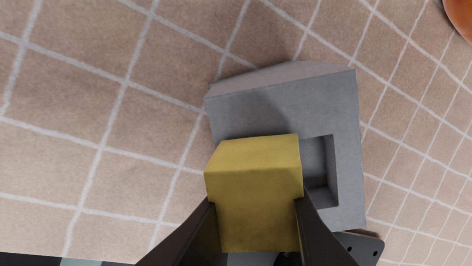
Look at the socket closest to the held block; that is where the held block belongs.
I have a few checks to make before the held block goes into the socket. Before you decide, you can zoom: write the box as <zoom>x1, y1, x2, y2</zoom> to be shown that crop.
<zoom>170, 16, 420, 266</zoom>
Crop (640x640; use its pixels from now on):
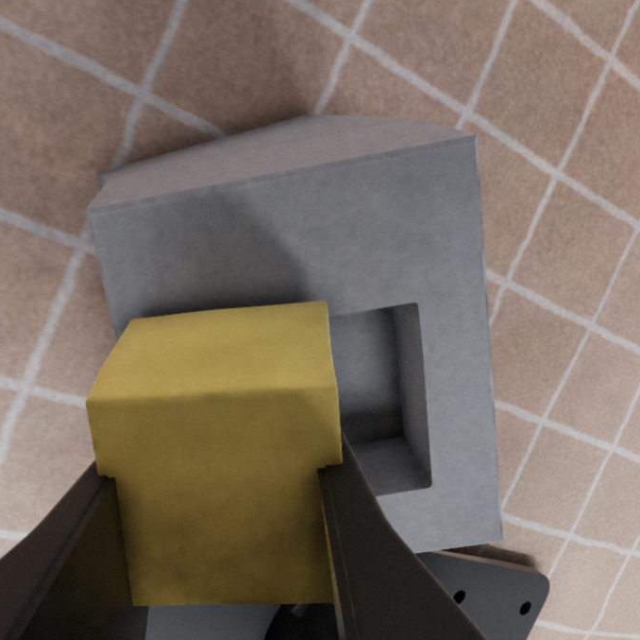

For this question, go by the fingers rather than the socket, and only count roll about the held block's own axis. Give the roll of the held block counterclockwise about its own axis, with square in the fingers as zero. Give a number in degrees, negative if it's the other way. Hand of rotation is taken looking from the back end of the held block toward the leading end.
-1

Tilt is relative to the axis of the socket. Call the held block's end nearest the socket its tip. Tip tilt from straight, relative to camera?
2° away from the camera.

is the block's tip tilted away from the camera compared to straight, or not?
yes

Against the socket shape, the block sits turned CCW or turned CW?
CW

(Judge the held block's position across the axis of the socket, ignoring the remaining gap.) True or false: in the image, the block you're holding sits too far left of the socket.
True

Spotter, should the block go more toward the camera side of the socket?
No

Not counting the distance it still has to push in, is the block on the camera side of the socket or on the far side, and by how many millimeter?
On the camera side, 9.7 mm.
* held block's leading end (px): (235,399)
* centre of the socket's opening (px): (323,416)
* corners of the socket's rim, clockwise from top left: (202,338), (418,301), (436,489), (238,518)
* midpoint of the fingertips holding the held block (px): (229,422)
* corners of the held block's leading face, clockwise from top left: (128,315), (326,298), (338,480), (154,488)
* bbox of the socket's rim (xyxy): [202, 301, 436, 518]
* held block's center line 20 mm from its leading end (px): (230,454)
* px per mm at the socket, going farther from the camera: 4.7
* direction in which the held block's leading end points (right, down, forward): [0.13, -0.30, 0.95]
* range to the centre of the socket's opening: 14.1 cm
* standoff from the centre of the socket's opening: 0.47 cm
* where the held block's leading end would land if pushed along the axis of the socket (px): (234,388)
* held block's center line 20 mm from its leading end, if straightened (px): (241,456)
